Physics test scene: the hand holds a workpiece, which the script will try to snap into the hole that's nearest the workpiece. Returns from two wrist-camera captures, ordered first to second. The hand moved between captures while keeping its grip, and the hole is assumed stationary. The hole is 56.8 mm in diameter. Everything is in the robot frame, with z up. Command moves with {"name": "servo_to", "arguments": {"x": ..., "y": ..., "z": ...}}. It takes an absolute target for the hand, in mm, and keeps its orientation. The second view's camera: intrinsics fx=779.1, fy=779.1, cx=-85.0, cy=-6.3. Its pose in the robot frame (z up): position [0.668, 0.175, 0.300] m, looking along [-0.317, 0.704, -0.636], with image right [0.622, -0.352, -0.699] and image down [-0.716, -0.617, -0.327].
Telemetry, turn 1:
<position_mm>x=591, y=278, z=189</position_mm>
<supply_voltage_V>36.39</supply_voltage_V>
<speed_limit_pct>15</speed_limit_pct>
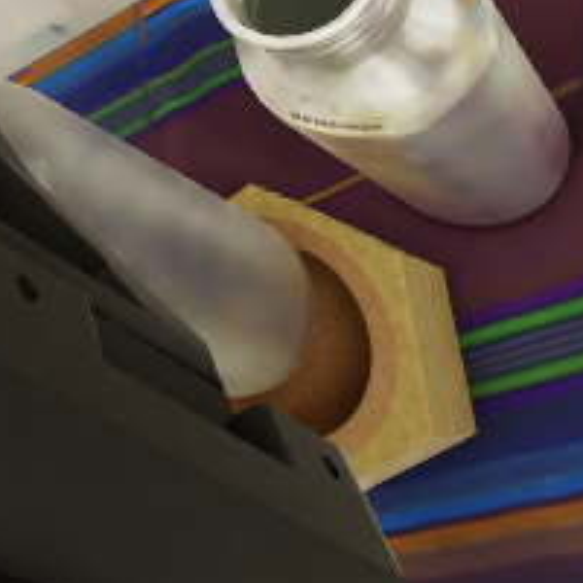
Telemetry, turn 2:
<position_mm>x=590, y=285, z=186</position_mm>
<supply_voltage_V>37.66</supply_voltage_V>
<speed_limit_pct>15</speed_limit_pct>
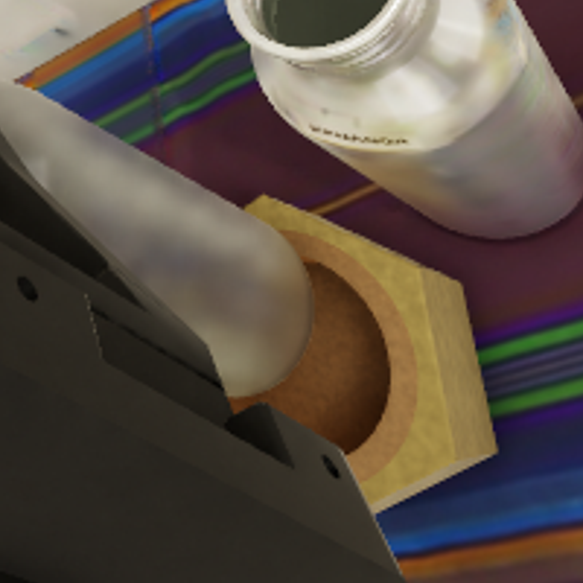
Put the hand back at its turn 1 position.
{"name": "servo_to", "arguments": {"x": 591, "y": 278, "z": 189}}
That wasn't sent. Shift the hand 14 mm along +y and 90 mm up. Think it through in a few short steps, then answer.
Now at x=590, y=285, z=186
Move by x=0, y=14, z=90
x: 590 + 0 = 590
y: 285 + 14 = 299
z: 186 + 90 = 276
So: {"name": "servo_to", "arguments": {"x": 590, "y": 299, "z": 276}}
